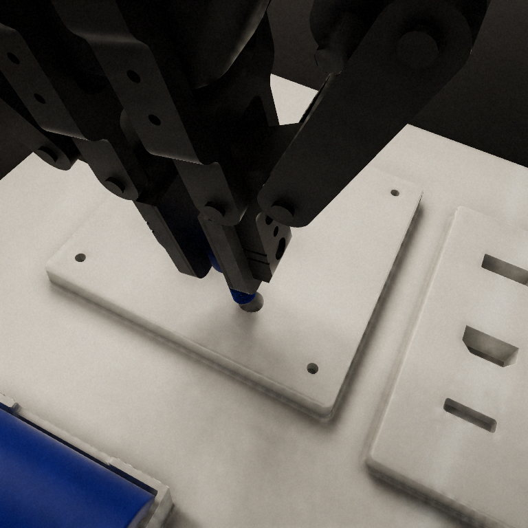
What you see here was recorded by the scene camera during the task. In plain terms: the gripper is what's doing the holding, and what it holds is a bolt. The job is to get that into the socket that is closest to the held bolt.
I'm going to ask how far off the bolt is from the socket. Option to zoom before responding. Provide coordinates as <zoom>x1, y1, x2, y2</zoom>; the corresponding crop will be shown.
<zoom>200, 240, 300, 340</zoom>
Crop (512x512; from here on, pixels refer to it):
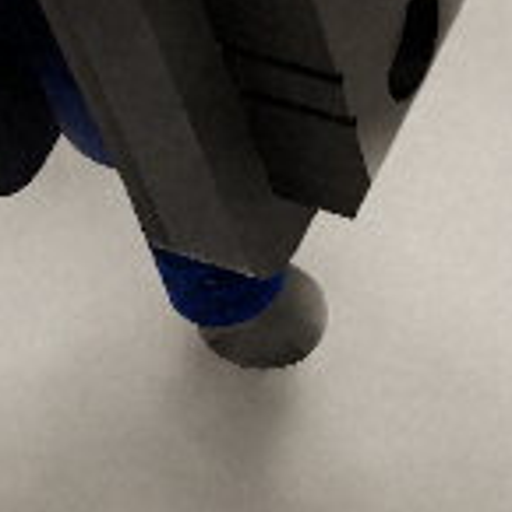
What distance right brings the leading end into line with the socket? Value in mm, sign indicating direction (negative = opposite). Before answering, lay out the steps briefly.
Leading end at (227, 279), socket at (261, 311)
Gap along the axis ≈ 4.9 mm
Pushed straight in, it lands at (223, 318)
Its miss has a component of 37.1 px left
Scale that way ≈ 14.79 px/mm
Offset = 37.1 / 14.79 = 2.5 mm
Final answer: 2.5
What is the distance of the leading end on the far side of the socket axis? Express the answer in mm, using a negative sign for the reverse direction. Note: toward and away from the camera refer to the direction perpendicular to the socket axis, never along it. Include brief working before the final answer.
Leading end at (227, 279), socket at (261, 311)
Gap along the axis ≈ 4.9 mm
Pushed straight in, it lands at (223, 318)
Its miss has a component of 11.0 px to the near side
Scale that way ≈ 12.47 px/mm
Offset = 11.0 / 12.47 = 0.9 mm
Final answer: -0.9
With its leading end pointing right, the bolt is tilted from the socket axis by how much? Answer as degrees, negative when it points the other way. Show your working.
Leading end at (227, 279)
10 mm back along its center line: (195, 191)
If it were straight, that would be at (236, 194)
The difference has a component of 41.5 px left
At about 15.84 px/mm, that's 41.5 / 15.84 = 2.6 mm
Its tail end leans asin(2.6 / 10) = 15° that way, so its leading end points right
Final answer: 15
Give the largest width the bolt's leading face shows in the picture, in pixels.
123
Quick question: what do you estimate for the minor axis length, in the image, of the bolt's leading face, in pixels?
97
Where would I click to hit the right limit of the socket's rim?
(327, 319)
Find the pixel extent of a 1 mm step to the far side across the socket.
12.4
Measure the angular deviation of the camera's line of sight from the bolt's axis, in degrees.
37
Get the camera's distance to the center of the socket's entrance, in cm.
18.4 cm
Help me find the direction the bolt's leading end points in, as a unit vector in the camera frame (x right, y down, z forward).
[0.17, 0.61, 0.78]
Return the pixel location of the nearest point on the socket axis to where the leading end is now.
(266, 272)
